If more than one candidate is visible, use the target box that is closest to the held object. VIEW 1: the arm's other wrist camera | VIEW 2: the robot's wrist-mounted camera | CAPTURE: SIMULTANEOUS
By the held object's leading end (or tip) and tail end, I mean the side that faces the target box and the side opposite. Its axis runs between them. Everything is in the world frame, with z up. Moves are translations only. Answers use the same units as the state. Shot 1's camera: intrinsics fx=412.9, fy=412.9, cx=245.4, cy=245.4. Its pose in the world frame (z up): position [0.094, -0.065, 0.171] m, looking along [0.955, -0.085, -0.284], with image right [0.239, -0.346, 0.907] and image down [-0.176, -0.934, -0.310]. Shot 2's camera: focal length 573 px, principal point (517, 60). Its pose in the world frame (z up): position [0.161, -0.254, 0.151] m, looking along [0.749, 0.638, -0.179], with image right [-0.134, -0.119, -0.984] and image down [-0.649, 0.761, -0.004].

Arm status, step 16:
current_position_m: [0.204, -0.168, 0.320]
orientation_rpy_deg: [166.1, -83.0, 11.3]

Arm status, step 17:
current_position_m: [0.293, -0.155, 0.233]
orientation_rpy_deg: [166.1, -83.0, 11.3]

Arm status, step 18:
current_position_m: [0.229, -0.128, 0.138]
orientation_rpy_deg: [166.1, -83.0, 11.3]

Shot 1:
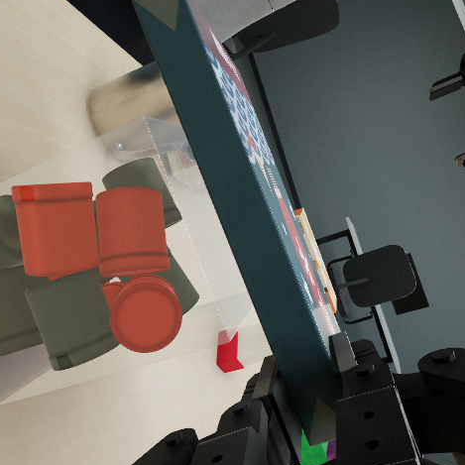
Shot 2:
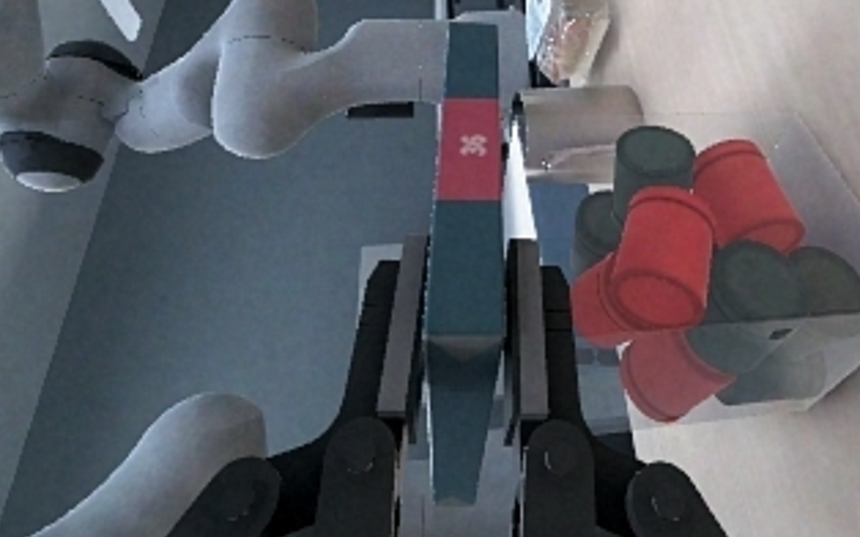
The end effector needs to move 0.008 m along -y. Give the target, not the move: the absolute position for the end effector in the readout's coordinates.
[0.229, -0.136, 0.138]
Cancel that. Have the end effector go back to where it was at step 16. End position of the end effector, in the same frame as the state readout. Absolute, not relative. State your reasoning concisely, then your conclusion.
Now at [0.229, -0.128, 0.138]
Move by [-0.025, -0.040, 0.182]
x: 0.229 - 0.025 = 0.204
y: -0.128 - 0.040 = -0.168
z: 0.138 + 0.182 = 0.320
Answer: [0.204, -0.168, 0.320]
